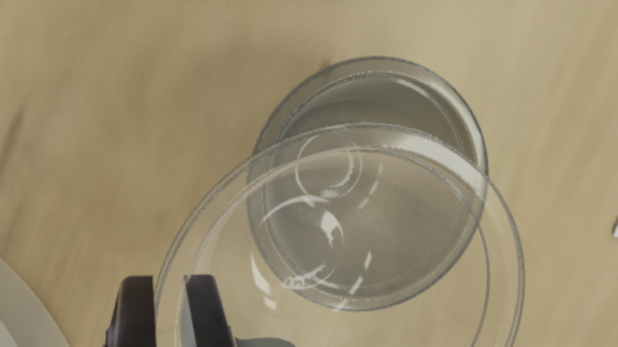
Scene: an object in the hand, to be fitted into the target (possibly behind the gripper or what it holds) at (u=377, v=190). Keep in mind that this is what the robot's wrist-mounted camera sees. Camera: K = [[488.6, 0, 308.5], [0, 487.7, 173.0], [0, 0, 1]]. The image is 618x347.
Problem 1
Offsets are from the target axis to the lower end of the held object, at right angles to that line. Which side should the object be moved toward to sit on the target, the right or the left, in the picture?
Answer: right

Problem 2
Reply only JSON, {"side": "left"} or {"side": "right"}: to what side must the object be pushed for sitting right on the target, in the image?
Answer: {"side": "right"}

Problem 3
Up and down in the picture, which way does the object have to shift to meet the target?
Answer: Up

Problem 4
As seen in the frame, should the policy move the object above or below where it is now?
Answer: Above

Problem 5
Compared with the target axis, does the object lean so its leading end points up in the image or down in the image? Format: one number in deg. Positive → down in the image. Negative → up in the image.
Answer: -0.9

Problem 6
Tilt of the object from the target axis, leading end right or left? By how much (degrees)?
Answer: 0.2 degrees right
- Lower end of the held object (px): (300, 247)
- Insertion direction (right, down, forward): [-0.28, -0.18, 0.94]
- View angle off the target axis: 27.5 degrees
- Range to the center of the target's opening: 18.3 cm
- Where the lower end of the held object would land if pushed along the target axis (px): (296, 241)
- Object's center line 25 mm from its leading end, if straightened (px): (323, 274)
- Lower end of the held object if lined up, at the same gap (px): (384, 194)
